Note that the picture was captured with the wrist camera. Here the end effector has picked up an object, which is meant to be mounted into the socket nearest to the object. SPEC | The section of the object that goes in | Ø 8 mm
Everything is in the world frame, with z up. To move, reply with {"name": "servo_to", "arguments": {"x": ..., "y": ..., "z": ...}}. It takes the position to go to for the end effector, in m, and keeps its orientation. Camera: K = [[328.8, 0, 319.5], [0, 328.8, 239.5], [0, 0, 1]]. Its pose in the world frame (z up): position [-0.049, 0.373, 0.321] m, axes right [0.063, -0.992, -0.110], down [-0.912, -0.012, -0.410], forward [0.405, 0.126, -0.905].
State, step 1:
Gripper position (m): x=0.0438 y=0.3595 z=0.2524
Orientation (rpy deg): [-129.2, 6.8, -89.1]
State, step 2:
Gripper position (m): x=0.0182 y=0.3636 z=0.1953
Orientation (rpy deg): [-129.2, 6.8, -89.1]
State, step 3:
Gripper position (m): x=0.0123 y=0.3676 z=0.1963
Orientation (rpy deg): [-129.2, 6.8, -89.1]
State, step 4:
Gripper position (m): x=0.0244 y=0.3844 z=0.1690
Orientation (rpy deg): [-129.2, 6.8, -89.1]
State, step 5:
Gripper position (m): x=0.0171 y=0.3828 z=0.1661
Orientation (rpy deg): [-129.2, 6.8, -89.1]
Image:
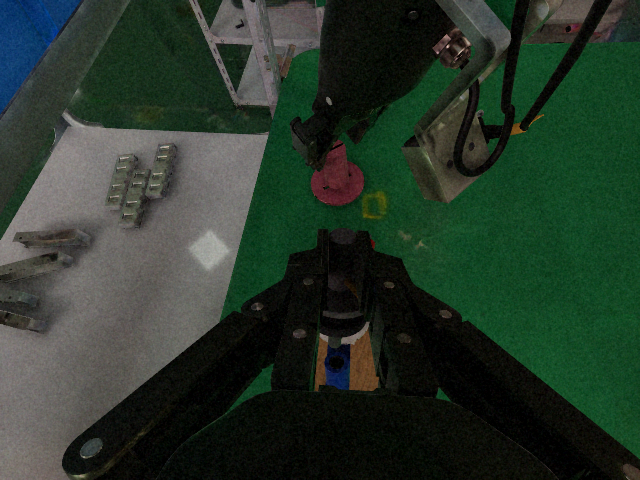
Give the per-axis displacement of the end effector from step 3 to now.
x=0.0048 y=0.0152 z=-0.0302

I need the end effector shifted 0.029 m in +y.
{"name": "servo_to", "arguments": {"x": 0.0171, "y": 0.4118, "z": 0.1661}}

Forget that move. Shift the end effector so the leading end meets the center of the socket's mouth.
{"name": "servo_to", "arguments": {"x": 0.0088, "y": 0.3832, "z": 0.1330}}
